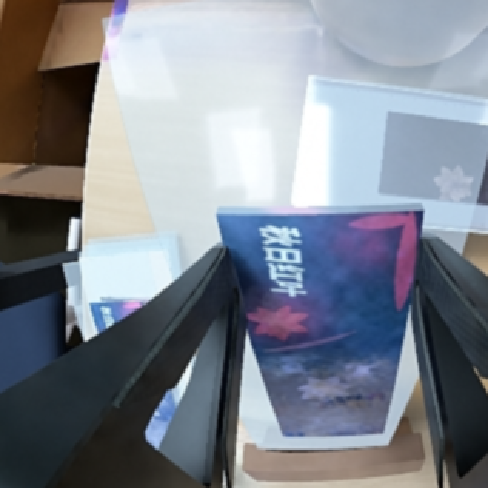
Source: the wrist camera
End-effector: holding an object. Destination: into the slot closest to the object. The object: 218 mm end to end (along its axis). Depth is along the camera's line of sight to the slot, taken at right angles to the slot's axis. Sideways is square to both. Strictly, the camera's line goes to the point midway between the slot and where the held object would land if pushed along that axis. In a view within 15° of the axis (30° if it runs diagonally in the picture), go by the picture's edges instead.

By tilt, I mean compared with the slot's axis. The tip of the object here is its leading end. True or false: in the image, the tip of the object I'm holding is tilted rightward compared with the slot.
False
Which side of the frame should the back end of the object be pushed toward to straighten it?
Left
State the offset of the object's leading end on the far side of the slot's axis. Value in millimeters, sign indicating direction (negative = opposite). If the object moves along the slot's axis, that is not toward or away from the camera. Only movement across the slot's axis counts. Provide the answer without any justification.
-5.3
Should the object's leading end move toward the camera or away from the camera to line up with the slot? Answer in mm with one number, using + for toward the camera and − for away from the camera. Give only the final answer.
-5.3
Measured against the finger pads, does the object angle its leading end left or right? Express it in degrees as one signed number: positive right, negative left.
-2
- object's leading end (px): [322, 449]
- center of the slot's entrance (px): [326, 448]
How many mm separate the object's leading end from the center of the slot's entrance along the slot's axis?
Unclear from this far: about 3 to 29 mm. A closer look would help.
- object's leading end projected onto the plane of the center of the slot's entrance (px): [326, 457]
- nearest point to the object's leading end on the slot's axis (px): [322, 440]
